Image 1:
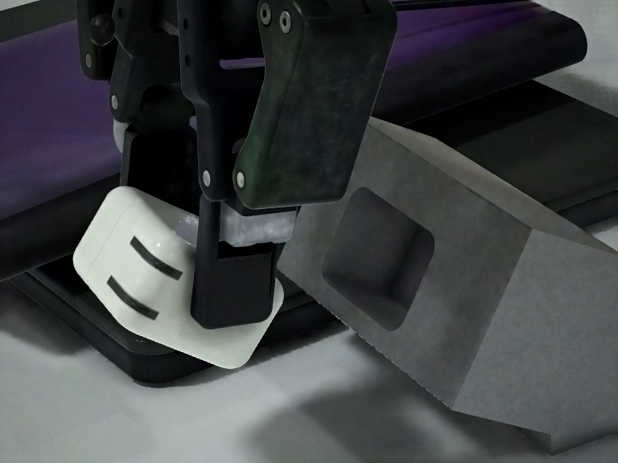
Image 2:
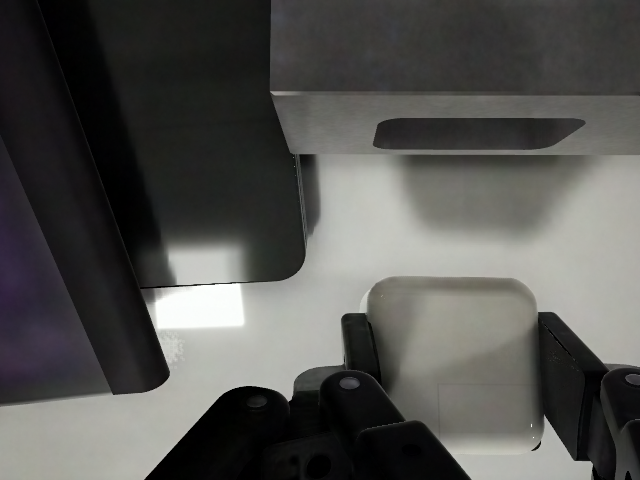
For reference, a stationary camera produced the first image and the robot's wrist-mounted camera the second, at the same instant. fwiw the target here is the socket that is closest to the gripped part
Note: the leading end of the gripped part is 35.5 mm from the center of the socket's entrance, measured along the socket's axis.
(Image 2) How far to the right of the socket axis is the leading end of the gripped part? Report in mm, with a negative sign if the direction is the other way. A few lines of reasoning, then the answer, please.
Leading end at (443, 281), socket at (471, 135)
Gap along the axis ≈ 35.5 mm
Pushed straight in, it lands at (442, 156)
Its miss has a component of 29.1 px to the left
Scale that way ≈ 3.85 px/mm
Offset = 29.1 / 3.85 = 7.6 mm
=> -7.6
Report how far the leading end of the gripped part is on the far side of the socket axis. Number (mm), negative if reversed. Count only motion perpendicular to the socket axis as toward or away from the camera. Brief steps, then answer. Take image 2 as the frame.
Image 2: leading end at (443, 281), socket at (471, 135)
Image 1: leading end at (240, 302), socket at (376, 257)
Let g be the gap along the axis, d the offset away from image 2's camera, and s the offset to the right in image 2
s ≈ -7.5 mm
In image 2 it looks 40.0 mm out along the axis: 0.97 g + 0.24 d + 0.01 s = 40.0
In image 1 it looks 23.0 mm across the axis (down is positive): 1.0 d + 0.02 s = 23.0
Solving: g = 35.6 mm, d = 23.2 mm
=> 23.2
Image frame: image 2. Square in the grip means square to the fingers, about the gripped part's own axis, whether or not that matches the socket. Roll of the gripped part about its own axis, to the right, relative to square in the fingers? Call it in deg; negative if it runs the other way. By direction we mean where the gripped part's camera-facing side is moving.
3
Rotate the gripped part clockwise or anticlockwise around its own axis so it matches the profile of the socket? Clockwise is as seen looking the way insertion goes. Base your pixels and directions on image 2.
Anticlockwise
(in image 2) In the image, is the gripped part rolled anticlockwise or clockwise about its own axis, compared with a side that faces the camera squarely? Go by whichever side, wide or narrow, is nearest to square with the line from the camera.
Clockwise
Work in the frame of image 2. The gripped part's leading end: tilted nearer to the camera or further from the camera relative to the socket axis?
Further
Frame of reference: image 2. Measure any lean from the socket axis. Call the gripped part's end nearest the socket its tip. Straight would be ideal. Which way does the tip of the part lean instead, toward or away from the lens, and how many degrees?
Away from the lens, 7°
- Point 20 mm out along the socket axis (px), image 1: (321, 241)
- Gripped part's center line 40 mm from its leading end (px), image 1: (128, 256)
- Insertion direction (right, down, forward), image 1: [0.79, 0.23, 0.56]
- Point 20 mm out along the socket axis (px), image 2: (472, 216)
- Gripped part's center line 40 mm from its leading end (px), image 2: (447, 429)
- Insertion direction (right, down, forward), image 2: [0.01, -1.00, 0.08]
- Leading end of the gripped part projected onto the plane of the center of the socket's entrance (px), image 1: (338, 328)
